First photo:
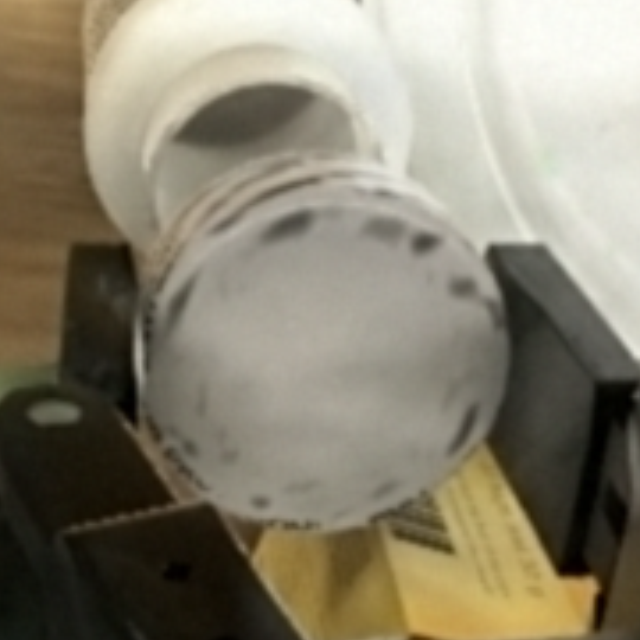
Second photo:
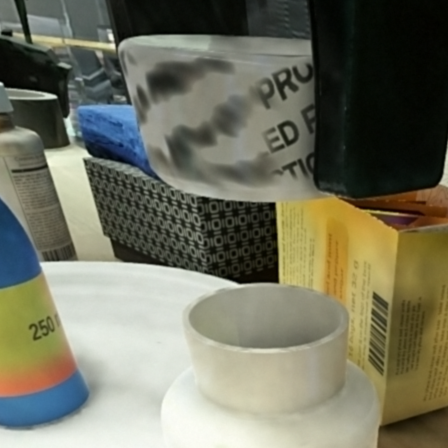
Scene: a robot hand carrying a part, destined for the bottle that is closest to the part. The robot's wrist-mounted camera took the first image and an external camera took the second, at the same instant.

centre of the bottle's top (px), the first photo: (268, 190)
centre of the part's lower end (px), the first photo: (305, 311)
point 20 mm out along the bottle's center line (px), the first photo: (288, 255)
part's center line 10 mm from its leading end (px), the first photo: (318, 345)
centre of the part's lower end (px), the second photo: (275, 170)
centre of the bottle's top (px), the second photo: (268, 313)
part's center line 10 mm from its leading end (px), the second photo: (266, 99)
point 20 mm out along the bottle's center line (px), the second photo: (259, 201)
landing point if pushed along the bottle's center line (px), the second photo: (283, 303)
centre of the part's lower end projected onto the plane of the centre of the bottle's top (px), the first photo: (279, 228)

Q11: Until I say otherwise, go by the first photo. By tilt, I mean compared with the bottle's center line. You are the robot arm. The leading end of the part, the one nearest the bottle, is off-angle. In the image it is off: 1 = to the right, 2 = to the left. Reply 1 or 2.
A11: 2

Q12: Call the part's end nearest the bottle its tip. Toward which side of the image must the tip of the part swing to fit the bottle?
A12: Right

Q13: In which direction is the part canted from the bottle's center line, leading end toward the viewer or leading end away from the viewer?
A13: away

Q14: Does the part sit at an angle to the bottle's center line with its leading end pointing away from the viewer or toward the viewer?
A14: away

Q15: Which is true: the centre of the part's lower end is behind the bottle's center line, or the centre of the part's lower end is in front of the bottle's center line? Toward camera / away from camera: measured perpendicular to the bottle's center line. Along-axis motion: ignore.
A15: behind

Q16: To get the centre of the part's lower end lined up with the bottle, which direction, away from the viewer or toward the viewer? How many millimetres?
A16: 5.5 mm toward

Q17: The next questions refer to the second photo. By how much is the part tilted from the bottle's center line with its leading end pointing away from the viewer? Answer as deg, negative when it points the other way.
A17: 3

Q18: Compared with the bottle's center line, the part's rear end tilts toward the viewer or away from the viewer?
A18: toward

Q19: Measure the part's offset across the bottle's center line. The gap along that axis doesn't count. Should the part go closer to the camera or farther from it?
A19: Closer

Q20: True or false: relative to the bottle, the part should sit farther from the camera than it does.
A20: False
